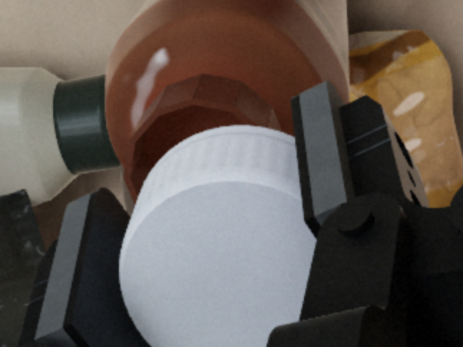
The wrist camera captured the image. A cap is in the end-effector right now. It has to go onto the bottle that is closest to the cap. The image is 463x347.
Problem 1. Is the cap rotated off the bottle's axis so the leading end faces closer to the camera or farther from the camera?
Closer
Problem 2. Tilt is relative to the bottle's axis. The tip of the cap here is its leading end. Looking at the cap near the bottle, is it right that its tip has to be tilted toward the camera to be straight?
No
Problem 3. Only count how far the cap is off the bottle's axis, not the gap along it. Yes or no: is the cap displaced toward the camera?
Yes
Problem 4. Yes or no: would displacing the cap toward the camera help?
No
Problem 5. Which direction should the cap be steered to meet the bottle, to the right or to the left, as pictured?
It should be steered to the left.
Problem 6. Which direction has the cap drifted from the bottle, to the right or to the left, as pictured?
It has drifted to the right.
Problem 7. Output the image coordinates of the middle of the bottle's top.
(201, 173)
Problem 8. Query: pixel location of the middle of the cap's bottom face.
(246, 223)
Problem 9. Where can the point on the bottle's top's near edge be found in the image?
(219, 101)
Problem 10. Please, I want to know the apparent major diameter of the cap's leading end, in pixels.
220
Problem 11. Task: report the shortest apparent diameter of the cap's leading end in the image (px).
194
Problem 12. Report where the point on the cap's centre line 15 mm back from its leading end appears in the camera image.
(239, 267)
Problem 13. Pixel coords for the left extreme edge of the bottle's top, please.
(125, 153)
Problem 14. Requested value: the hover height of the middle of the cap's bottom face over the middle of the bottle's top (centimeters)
3.58
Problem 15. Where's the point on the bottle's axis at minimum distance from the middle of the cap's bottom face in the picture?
(176, 250)
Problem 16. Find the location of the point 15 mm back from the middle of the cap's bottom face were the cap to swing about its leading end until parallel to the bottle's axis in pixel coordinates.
(238, 262)
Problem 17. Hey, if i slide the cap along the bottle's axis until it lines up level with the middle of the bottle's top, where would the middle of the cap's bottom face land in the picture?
(260, 149)
